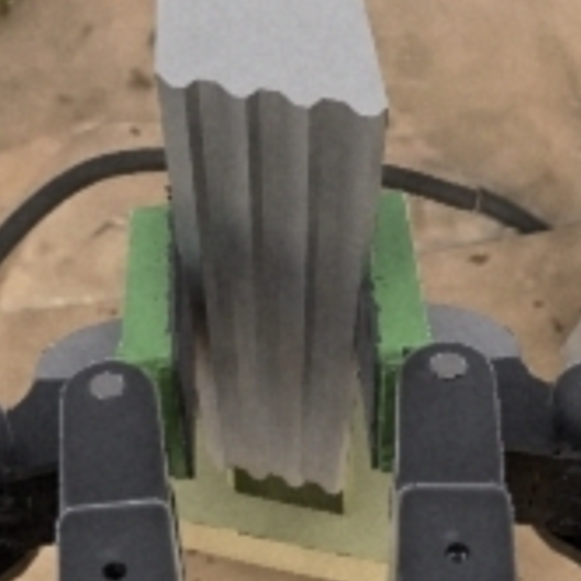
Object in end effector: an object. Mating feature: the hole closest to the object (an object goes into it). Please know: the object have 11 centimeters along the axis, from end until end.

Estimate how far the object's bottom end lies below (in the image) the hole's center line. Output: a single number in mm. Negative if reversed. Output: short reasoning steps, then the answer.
Lower end at (269, 422), hole at (286, 442)
Gap along the axis ≈ 16.6 mm
Pushed straight in, it lands at (270, 441)
Its miss has a component of 1.4 px toward the top of the picture
Scale that way ≈ 4.16 px/mm
Offset = 1.4 / 4.16 = 0.3 mm
=> -0.3
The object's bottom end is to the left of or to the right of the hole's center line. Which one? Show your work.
Lower end at (269, 422), hole at (286, 442)
Gap along the axis ≈ 16.6 mm
Pushed straight in, it lands at (270, 441)
Its miss has a component of 16.3 px to the left
Scale that way ≈ 4.44 px/mm
Offset = 16.3 / 4.44 = 3.7 mm
=> Left
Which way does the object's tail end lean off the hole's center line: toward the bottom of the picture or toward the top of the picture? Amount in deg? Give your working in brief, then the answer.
Lower end at (269, 422)
50 mm back along its center line: (266, 291)
If it were straight, that would be at (267, 344)
The difference has a component of 54.7 px toward the top of the picture
At about 5.44 px/mm, that's 54.7 / 5.44 = 10.1 mm
Its tail end leans asin(10.1 / 50) = 12° that way, so its lower end points toward the bottom of the picture
=> Up, 12°
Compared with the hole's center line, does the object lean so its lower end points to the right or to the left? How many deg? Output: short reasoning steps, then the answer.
Lower end at (269, 422)
50 mm back along its center line: (266, 291)
If it were straight, that would be at (267, 344)
The difference has a component of 0.3 px to the right
At about 5.95 px/mm, that's 0.3 / 5.95 = 0.1 mm
Its tail end leans asin(0.1 / 50) = 0° that way
=> 0°
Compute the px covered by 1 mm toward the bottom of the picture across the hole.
4.2
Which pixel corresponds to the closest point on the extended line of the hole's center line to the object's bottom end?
(287, 423)
